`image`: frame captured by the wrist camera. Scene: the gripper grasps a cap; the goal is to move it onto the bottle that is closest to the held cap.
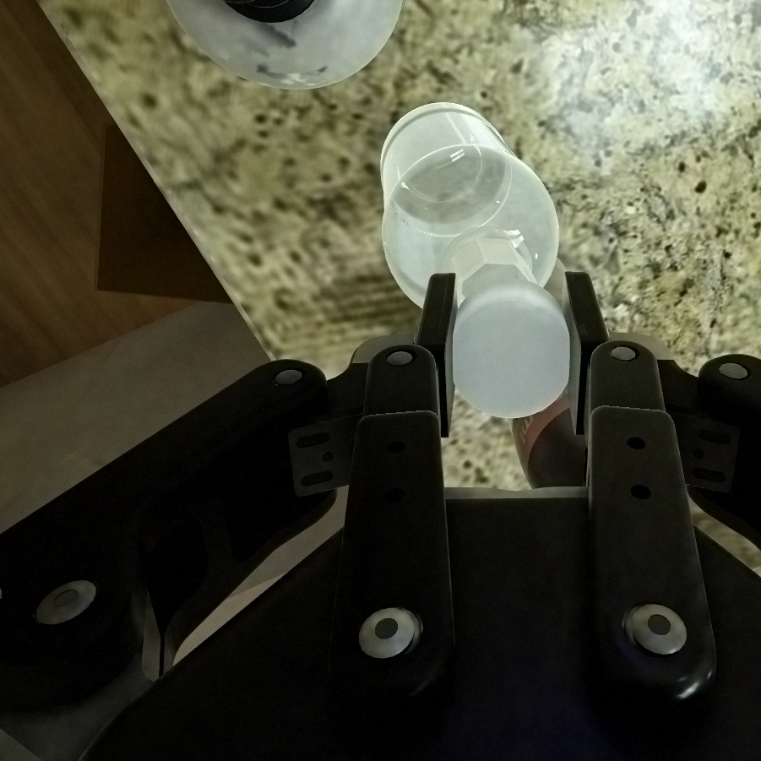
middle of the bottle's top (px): (496, 297)
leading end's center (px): (509, 334)
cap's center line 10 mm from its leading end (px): (510, 347)
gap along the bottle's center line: 16.8 mm
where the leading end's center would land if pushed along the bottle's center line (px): (498, 304)
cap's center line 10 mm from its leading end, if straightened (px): (517, 354)
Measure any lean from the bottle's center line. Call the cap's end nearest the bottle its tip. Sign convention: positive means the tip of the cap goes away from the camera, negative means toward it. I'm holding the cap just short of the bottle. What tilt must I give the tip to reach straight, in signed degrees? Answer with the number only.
-13
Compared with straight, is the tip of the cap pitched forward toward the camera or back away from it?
The tip is pitched back away from the camera.
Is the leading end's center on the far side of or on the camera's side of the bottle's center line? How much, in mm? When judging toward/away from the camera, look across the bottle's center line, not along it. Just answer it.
2.3 mm to the far side
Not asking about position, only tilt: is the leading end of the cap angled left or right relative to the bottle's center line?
right
